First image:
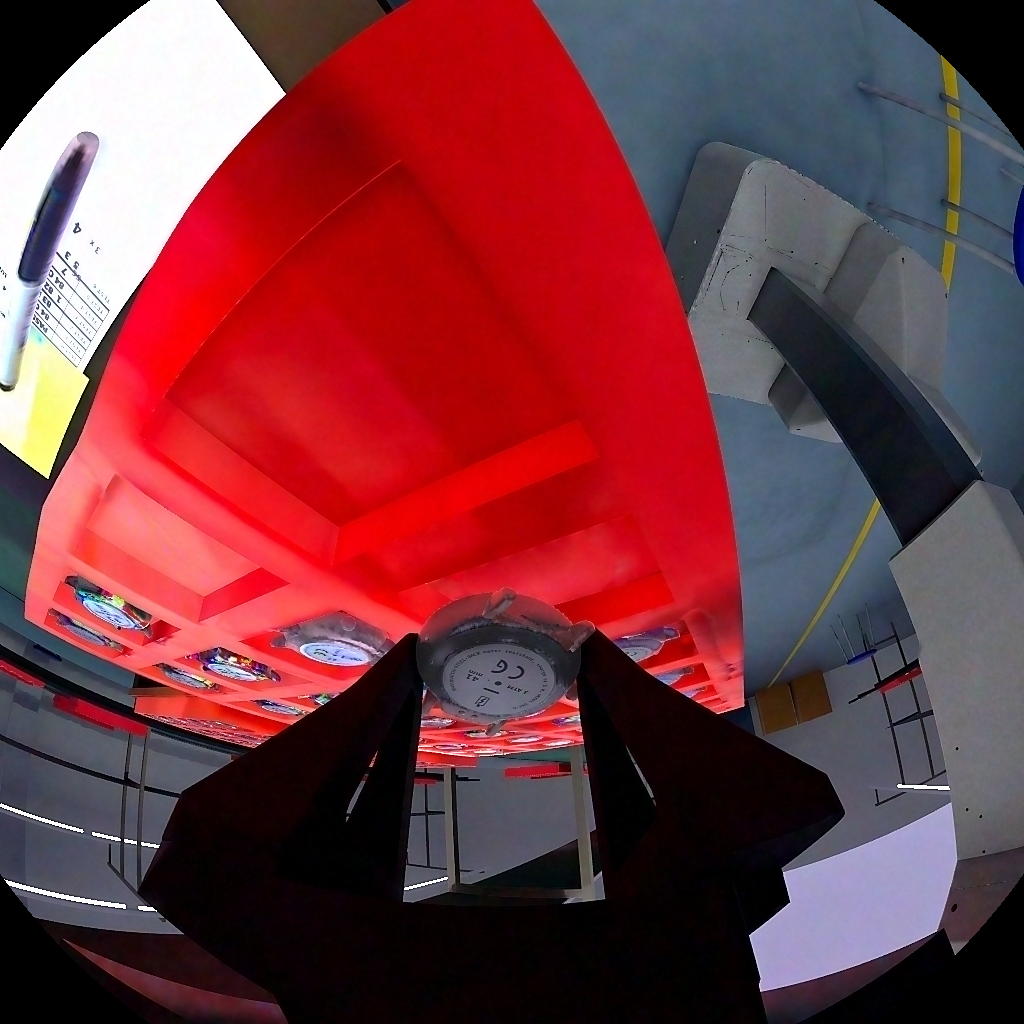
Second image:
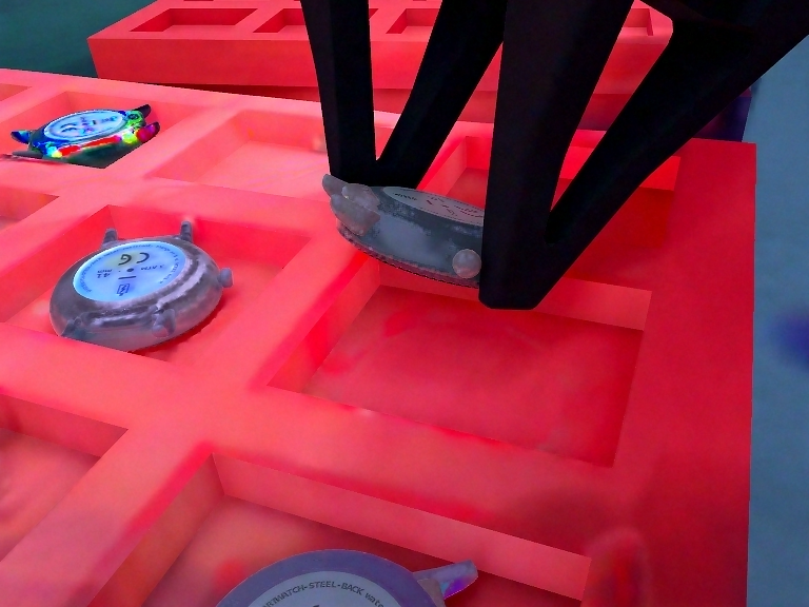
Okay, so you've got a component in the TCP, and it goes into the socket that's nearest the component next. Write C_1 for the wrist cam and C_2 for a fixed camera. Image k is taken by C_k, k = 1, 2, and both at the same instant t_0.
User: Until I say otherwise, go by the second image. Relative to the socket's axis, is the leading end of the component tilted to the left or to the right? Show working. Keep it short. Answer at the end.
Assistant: Leading end at (431, 256)
10 mm back along its center line: (444, 211)
If it were straight, that would be at (430, 215)
The difference has a component of 14.6 px to the right
At about 4.83 px/mm, that's 14.6 / 4.83 = 3.0 mm
Its back end leans asin(3.0 / 10) = 17° that way, so its leading end points to the left
So: left
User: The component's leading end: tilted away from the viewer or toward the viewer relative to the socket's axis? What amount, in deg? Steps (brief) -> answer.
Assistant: If it were straight, the component would be seen about 58° from end-on
It's seen about 77° from end-on
Its back end leans 77 - 58 = 19° away from the viewer, so its leading end points toward the viewer
So: toward, 19°
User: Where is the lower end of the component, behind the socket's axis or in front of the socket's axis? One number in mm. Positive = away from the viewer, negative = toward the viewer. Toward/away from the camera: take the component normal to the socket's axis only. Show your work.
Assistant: The second image: leading end at (431, 256), socket at (470, 336)
The first image: leading end at (498, 650), socket at (542, 601)
Let g be the gap along the axis, d the offset away from the second image's camera, and s the offset to the right in the second image
s ≈ -8.0 mm
In the second image it looks 17.0 mm out along the axis: 0.78 g + 0.62 d + 0.02 s = 17.0
In the first image it looks 11.9 mm out along the axis: 0.91 g - 0.3 d - 0.28 s = 11.9
Solving: g = 14.0 mm, d = 10.1 mm
So: 10.1
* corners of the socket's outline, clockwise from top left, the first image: (382, 596), (631, 511), (677, 599), (490, 650)
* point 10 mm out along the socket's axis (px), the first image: (545, 634)
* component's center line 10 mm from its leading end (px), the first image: (498, 679)
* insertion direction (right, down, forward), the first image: [-0.06, -0.80, 0.60]
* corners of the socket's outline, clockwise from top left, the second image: (375, 246), (652, 291), (615, 472), (265, 387)
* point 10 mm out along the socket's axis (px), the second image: (470, 298)
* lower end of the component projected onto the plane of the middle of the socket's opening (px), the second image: (433, 309)
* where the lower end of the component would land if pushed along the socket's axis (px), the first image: (496, 603)
